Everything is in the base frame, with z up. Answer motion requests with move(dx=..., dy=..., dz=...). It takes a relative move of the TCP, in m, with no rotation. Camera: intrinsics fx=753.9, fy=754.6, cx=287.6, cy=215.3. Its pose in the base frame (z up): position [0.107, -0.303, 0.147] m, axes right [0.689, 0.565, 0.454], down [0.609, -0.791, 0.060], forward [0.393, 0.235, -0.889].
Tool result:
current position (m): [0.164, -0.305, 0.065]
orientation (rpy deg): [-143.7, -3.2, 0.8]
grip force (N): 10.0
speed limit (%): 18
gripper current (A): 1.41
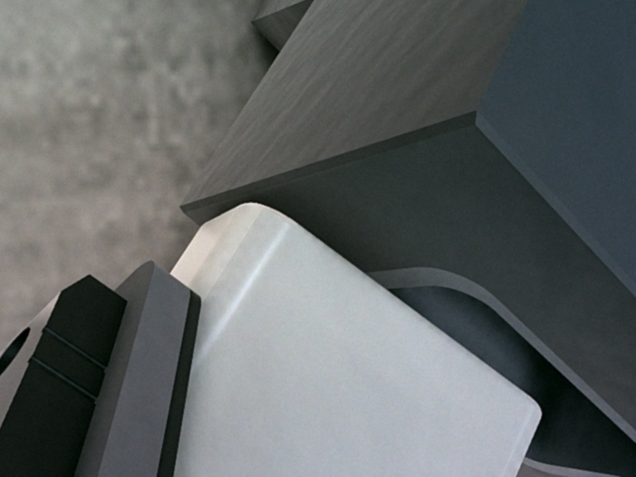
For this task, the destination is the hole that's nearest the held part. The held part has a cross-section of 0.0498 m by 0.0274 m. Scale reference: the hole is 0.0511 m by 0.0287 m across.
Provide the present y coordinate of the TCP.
-0.305
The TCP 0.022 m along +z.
move(dx=0.000, dy=0.000, dz=0.022)
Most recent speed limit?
18%
